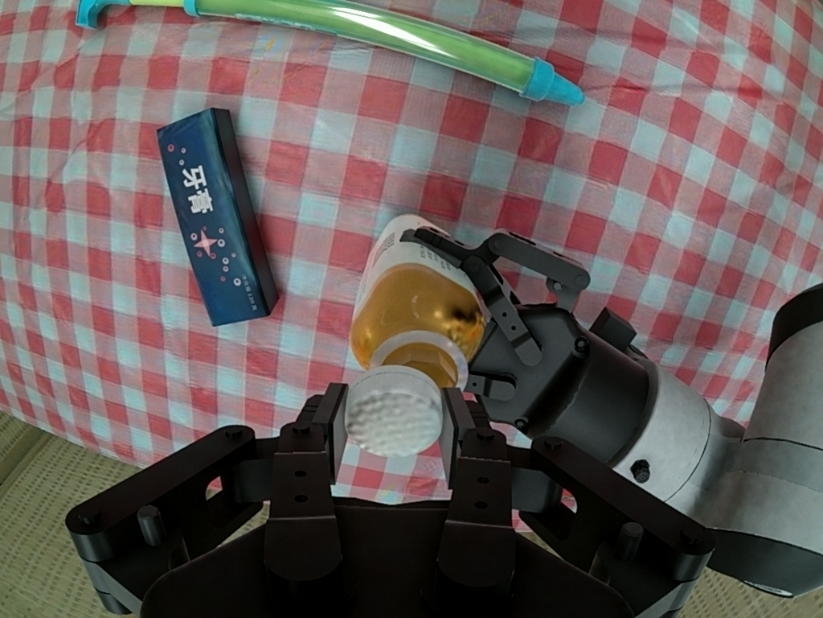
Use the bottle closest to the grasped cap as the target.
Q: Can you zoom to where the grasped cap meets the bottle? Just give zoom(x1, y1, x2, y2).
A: zoom(310, 300, 500, 490)
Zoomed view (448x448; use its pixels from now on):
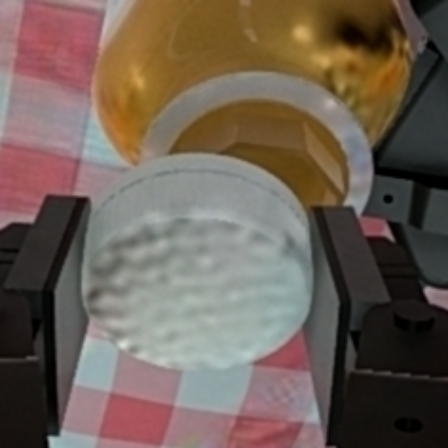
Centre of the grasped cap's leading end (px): (198,240)
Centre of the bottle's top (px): (257,215)
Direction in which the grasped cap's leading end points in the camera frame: [-0.01, -0.50, 0.87]
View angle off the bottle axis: 36.0°
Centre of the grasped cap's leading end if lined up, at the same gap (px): (258,250)
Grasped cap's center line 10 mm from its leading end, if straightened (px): (196,280)
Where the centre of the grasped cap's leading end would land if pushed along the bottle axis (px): (199,205)
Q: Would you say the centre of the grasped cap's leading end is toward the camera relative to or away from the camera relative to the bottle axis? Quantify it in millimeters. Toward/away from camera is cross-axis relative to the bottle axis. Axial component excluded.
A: 2.1 mm toward
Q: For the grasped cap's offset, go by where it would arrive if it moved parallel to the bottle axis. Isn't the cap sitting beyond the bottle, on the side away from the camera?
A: No
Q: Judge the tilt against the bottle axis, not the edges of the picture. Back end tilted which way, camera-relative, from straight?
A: Away from the camera.
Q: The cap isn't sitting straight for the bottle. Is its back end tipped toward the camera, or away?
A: Away
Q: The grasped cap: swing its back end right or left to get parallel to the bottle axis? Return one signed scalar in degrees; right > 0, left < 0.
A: 0.1
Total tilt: 5.1°
